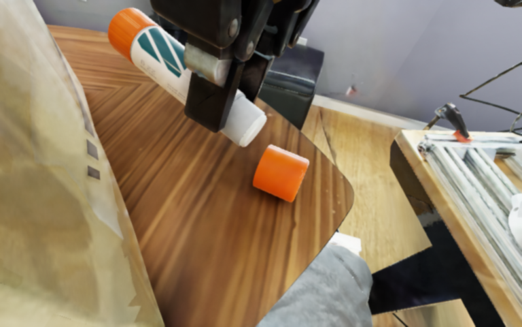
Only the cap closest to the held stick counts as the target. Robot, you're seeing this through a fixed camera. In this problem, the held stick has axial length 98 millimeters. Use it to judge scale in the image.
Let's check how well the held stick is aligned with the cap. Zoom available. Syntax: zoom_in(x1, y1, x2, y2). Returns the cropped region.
zoom_in(150, 30, 350, 230)
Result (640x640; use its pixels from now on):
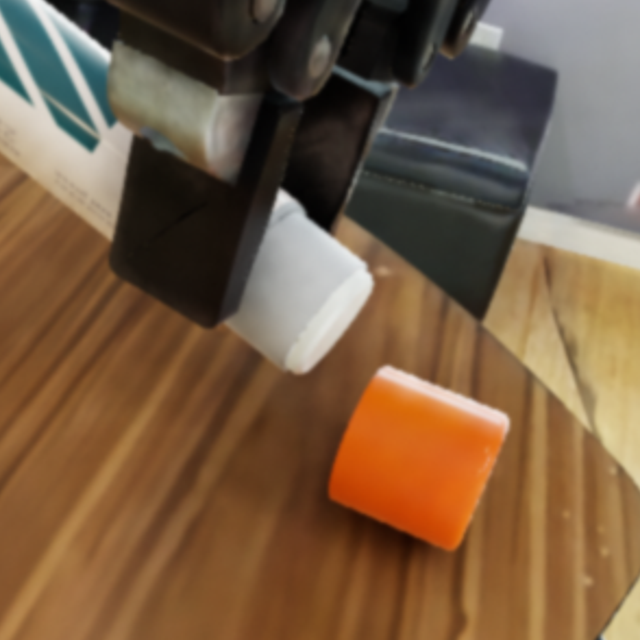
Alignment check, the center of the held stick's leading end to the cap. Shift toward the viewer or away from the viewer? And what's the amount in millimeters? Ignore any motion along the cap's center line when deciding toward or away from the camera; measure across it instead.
Hard to tell from this view: somewhere between 4.0 mm away and 14.0 mm away. A closer look or another angle would help.
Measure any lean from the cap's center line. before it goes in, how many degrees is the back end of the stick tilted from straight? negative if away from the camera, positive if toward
+7.9°
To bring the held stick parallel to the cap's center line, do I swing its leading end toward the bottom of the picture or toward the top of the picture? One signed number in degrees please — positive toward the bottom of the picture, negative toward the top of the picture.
-16.3
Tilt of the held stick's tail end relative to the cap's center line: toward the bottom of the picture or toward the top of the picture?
up
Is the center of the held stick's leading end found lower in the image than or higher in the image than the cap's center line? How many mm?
higher, 16.4 mm
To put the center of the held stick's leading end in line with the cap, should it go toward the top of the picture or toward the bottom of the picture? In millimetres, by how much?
down, 16.4 mm
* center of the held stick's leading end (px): [338, 329]
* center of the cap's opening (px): [359, 432]
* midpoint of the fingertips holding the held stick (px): [231, 270]
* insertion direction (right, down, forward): [0.91, 0.38, -0.18]
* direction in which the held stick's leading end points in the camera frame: [0.78, 0.62, -0.02]
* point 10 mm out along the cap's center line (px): [312, 412]
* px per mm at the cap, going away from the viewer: 0.9
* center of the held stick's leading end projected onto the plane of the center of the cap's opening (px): [387, 349]
